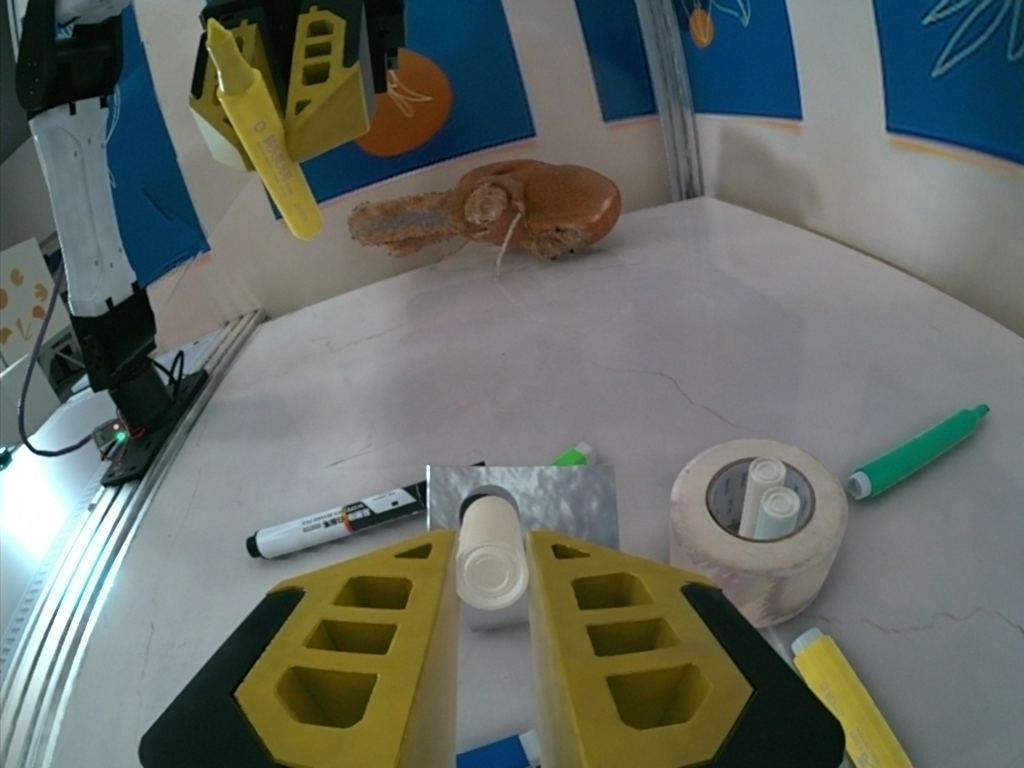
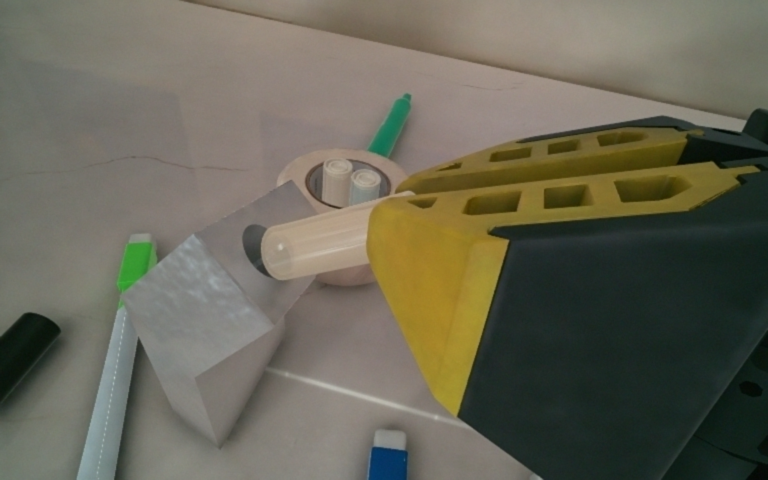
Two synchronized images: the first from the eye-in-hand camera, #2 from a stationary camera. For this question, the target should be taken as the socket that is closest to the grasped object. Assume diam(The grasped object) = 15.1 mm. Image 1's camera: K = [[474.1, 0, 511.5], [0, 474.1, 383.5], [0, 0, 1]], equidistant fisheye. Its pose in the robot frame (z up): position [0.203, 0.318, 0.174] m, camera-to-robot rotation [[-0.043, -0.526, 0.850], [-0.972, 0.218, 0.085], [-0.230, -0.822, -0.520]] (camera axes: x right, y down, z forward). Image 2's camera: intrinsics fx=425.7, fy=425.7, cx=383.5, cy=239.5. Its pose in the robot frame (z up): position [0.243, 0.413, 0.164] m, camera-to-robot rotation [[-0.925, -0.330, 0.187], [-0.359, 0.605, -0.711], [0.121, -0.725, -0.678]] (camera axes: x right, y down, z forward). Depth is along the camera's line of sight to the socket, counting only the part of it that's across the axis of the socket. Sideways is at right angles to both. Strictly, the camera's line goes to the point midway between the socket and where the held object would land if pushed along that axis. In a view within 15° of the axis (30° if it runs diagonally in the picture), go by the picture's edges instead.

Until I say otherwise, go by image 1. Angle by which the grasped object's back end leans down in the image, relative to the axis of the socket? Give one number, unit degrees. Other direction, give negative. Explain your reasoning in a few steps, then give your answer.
Leading end at (491, 522)
30 mm back along its center line: (490, 558)
If it were straight, that would be at (508, 516)
The difference has a component of 41.9 px down in the image
At about 4.64 px/mm, that's 41.9 / 4.64 = 9.0 mm
Its back end leans asin(9.0 / 30) = 17° that way, so its leading end points up in the image
=> 17
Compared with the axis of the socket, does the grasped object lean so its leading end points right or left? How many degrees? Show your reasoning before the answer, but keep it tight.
Leading end at (491, 522)
30 mm back along its center line: (490, 558)
If it were straight, that would be at (508, 516)
The difference has a component of 16.8 px left
At about 4.68 px/mm, that's 16.8 / 4.68 = 3.6 mm
Its back end leans asin(3.6 / 30) = 7° that way, so its leading end points right
=> Right, 7°
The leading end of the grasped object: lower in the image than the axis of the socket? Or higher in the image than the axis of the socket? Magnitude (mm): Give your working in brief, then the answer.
Leading end at (491, 522), socket at (489, 514)
Gap along the axis ≈ 2.8 mm
Pushed straight in, it lands at (489, 523)
Its miss has a component of 8.3 px down in the image
Scale that way ≈ 3.53 px/mm
Offset = 8.3 / 3.53 = 2.4 mm
=> Lower, 2.4 mm
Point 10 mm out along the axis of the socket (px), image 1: (494, 512)
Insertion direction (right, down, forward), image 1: [-0.17, 0.33, 0.93]
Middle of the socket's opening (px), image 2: (267, 251)
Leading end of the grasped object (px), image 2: (279, 253)
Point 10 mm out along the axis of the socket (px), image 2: (293, 233)
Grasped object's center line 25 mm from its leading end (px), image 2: (358, 235)
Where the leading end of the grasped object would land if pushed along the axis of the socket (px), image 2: (273, 258)
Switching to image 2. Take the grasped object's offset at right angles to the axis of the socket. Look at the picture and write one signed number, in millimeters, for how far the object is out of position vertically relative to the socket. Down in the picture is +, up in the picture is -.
+2.4 mm
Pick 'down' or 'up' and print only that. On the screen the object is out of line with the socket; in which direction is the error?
down
